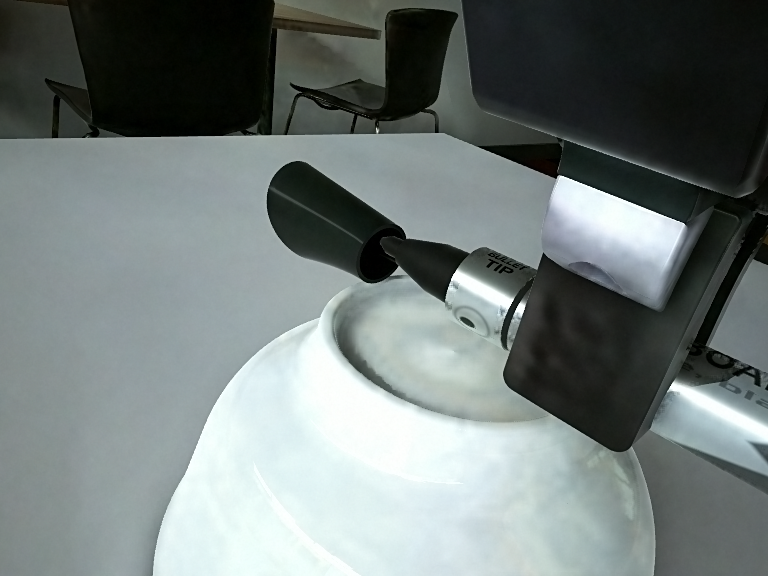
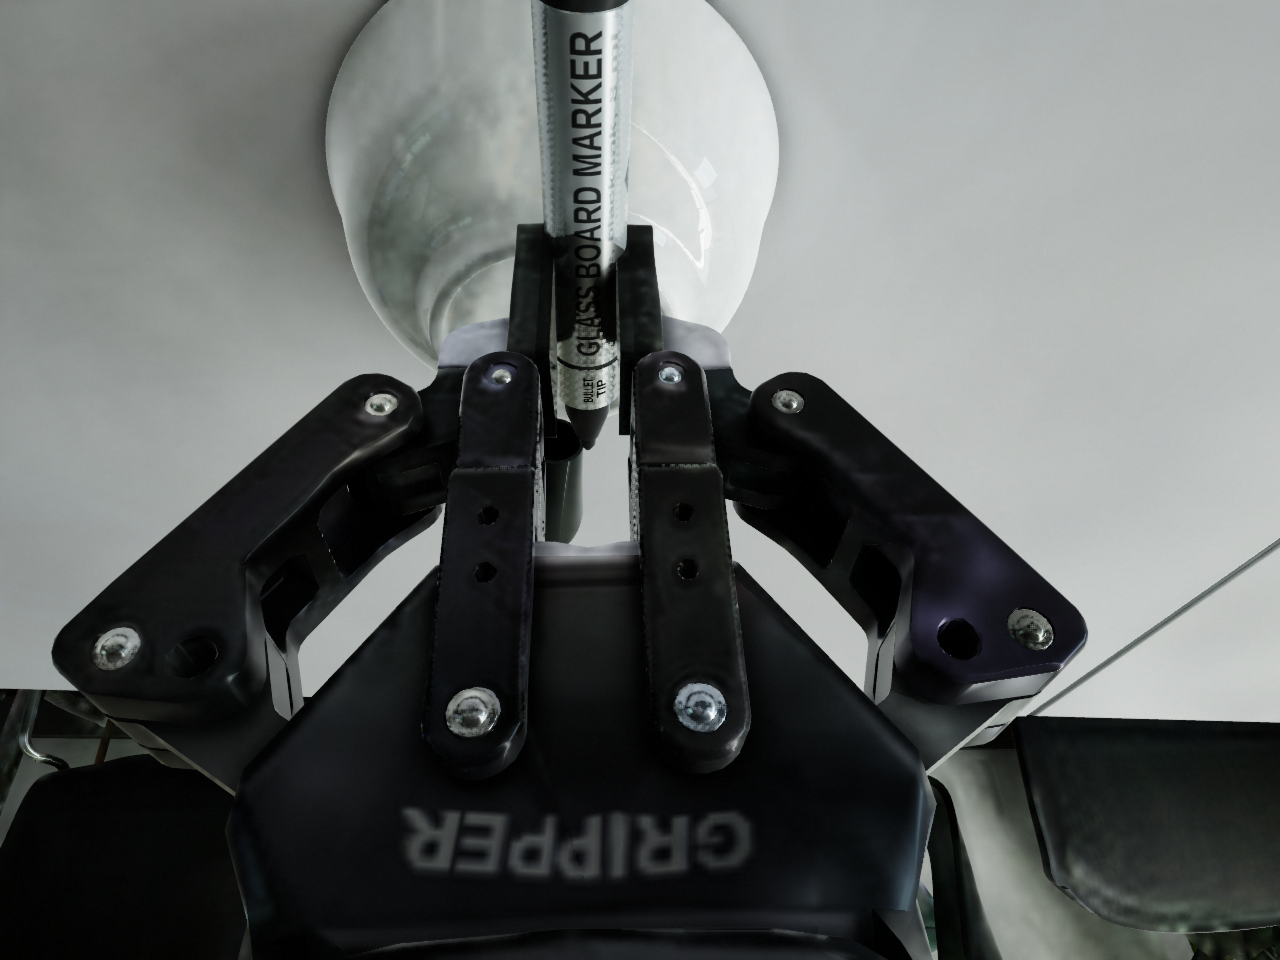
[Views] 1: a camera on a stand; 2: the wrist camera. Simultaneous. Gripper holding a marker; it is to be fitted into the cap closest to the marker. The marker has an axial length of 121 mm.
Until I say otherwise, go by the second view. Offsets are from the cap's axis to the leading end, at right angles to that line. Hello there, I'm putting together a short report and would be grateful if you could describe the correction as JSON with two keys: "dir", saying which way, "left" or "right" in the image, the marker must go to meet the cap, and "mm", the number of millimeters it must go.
{"dir": "left", "mm": 8.7}
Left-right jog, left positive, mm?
8.7 mm
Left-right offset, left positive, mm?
-8.7 mm
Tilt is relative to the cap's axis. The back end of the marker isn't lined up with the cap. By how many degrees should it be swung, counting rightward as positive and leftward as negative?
+6°
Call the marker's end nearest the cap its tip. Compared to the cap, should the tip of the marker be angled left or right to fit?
Left.
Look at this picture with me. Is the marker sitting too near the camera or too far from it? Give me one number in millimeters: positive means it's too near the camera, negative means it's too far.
+7.2 mm
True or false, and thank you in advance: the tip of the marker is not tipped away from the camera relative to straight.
False
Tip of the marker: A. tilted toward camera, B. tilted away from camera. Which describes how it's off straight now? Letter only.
B
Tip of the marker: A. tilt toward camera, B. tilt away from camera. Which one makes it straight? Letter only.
A
